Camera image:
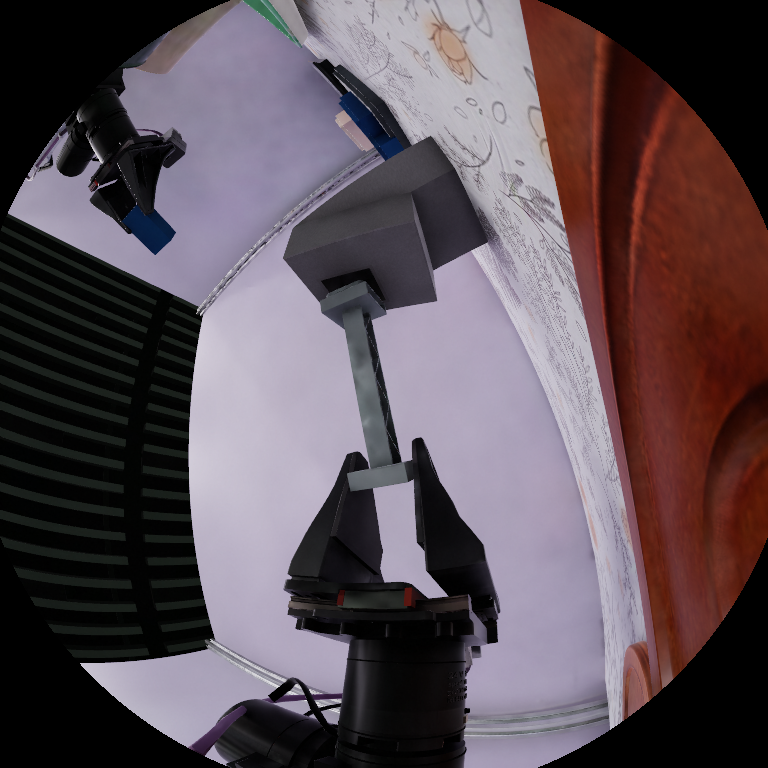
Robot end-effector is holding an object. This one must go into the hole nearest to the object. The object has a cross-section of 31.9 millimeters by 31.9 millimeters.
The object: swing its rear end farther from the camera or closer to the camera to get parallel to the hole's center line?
closer
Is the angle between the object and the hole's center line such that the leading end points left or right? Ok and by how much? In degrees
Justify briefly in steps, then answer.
Leading end at x=352, y=295
50 mm back along its center line: x=365, y=365
If it were straight, that would be at x=347, y=363
The difference has a component of 18.1 px right
At about 1.72 px/mm, that's 18.1 / 1.72 = 10.5 mm
Its rear end leans asin(10.5 / 50) = 12° that way, so its leading end points left
=> left, 12°
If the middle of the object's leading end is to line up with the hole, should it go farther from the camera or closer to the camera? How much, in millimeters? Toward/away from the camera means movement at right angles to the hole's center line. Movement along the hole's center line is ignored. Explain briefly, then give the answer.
Leading end at x=352, y=295, hole at x=354, y=290
Gap along the axis ≈ 5.3 mm
Pushed straight in, it lands at x=352, y=289
Its miss has a component of 0.4 px closer to the camera
Scale that way ≈ 0.96 px/mm
Offset = 0.4 / 0.96 = 0.4 mm
=> farther, 0.4 mm
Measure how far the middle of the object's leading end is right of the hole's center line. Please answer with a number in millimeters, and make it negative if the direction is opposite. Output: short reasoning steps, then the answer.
Leading end at x=352, y=295, hole at x=354, y=290
Gap along the axis ≈ 5.3 mm
Pushed straight in, it lands at x=352, y=289
Its miss has a component of 1.6 px left
Scale that way ≈ 1.49 px/mm
Offset = 1.6 / 1.49 = 1.1 mm
=> -1.1
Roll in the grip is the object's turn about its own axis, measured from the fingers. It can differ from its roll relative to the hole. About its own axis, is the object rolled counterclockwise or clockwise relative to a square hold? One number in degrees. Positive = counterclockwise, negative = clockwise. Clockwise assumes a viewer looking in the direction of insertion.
2
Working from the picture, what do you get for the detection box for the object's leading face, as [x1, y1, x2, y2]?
[324, 278, 378, 311]
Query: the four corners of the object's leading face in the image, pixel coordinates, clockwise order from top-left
x=324, y=294, x=361, y=278, x=378, y=297, x=344, y=311
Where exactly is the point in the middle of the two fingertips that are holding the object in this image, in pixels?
x=394, y=461
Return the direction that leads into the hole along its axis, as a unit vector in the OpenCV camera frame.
[0.00, -0.93, 0.37]
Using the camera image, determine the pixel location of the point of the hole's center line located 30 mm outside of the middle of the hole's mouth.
x=351, y=327
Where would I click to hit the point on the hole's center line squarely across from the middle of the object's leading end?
x=353, y=296
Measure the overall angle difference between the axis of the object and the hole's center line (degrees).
13°
